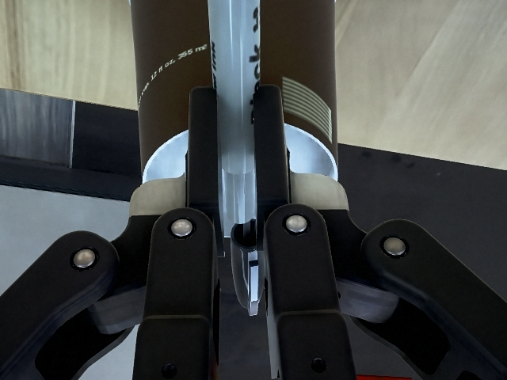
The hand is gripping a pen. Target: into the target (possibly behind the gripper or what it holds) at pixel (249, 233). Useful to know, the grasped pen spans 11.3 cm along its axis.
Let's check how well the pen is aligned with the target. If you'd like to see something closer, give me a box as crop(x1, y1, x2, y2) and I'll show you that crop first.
crop(160, 120, 310, 270)
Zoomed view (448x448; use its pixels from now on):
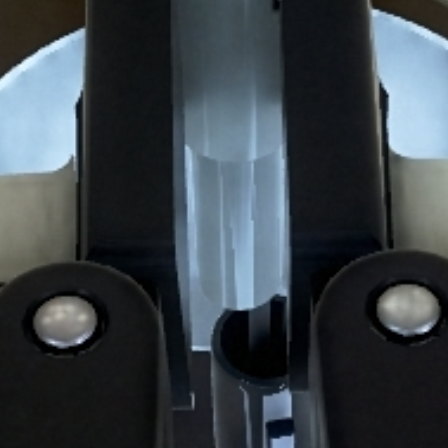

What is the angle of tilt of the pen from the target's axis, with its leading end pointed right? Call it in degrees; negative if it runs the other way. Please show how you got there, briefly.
Leading end at (239, 274)
30 mm back along its center line: (234, 89)
If it were straight, that would be at (236, 88)
The difference has a component of 1.7 px left
At about 10.83 px/mm, that's 1.7 / 10.83 = 0.2 mm
Its tail end leans asin(0.2 / 30) = 0° that way
Final answer: 0

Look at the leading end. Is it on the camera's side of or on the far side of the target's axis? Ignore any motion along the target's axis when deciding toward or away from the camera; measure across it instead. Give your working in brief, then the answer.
Leading end at (239, 274), target at (267, 338)
Gap along the axis ≈ 10.1 mm
Pushed straight in, it lands at (241, 327)
Its miss has a component of 11.0 px away from the camera
Scale that way ≈ 7.62 px/mm
Offset = 11.0 / 7.62 = 1.4 mm
Final answer: far side

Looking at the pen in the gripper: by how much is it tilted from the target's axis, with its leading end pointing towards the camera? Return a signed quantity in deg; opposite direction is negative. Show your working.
Leading end at (239, 274)
30 mm back along its center line: (234, 89)
If it were straight, that would be at (236, 88)
The difference has a component of 1.2 px towards the camera
At about 8.19 px/mm, that's 1.2 / 8.19 = 0.1 mm
Its tail end leans asin(0.1 / 30) = 0° that way
Final answer: 0

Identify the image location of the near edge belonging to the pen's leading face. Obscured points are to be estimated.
(240, 310)

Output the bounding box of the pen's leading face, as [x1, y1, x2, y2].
[197, 240, 282, 310]

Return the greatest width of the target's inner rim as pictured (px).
94

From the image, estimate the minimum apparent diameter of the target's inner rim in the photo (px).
78

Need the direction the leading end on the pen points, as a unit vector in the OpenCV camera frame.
[0.00, 0.60, 0.80]

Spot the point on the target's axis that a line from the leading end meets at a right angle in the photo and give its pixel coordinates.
(267, 286)

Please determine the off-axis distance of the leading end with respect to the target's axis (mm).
3.2
